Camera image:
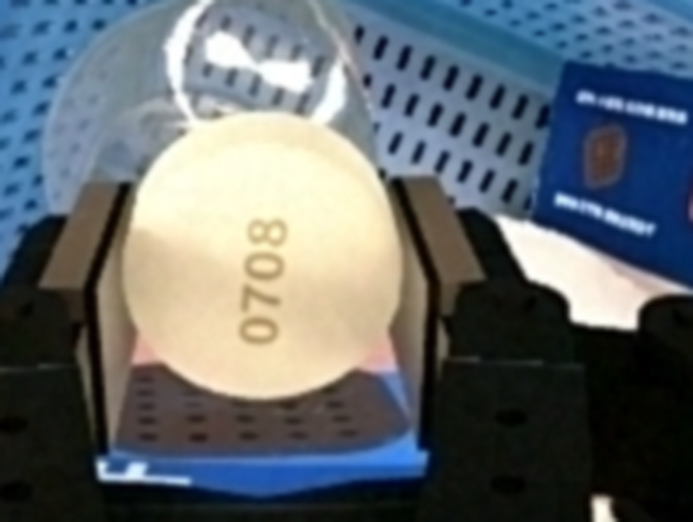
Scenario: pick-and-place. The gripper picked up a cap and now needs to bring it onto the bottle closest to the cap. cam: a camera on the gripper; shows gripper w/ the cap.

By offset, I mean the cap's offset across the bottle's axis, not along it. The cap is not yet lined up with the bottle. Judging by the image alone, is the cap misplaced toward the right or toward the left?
Toward the right

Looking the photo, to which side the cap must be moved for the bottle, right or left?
Left

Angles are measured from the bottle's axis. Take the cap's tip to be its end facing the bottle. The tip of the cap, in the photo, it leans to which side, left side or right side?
left

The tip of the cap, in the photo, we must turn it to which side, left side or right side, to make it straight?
right

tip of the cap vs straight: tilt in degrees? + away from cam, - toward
-6°

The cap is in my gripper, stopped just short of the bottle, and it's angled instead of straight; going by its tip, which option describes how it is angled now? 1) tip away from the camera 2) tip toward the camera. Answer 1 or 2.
2

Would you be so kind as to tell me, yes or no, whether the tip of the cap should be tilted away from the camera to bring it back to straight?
Yes
